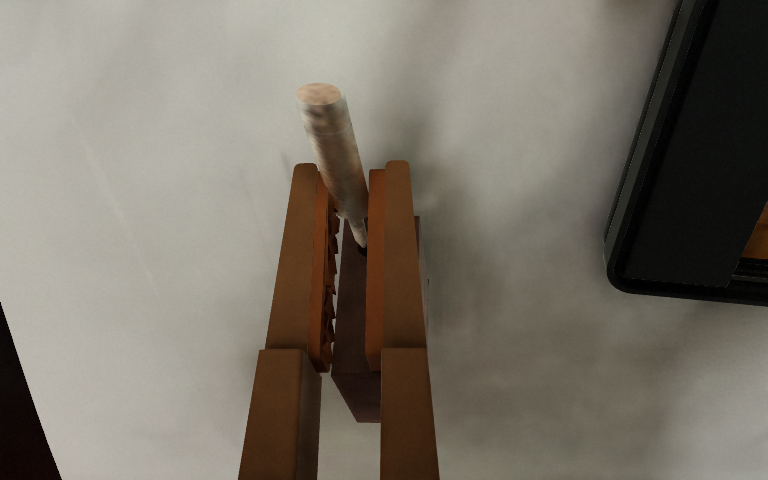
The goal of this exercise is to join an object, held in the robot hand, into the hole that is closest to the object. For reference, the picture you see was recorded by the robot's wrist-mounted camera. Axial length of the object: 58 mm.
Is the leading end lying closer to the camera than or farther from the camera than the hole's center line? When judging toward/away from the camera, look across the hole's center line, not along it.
Closer
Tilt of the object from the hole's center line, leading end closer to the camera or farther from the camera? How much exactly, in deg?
Farther, 5.6 deg
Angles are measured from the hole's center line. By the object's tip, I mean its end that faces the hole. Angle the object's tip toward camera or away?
toward
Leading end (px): [363, 246]
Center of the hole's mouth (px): [373, 248]
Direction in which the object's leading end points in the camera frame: [0.09, 0.39, 0.92]
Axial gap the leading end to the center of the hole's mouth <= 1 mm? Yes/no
No
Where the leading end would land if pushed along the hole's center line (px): [368, 263]
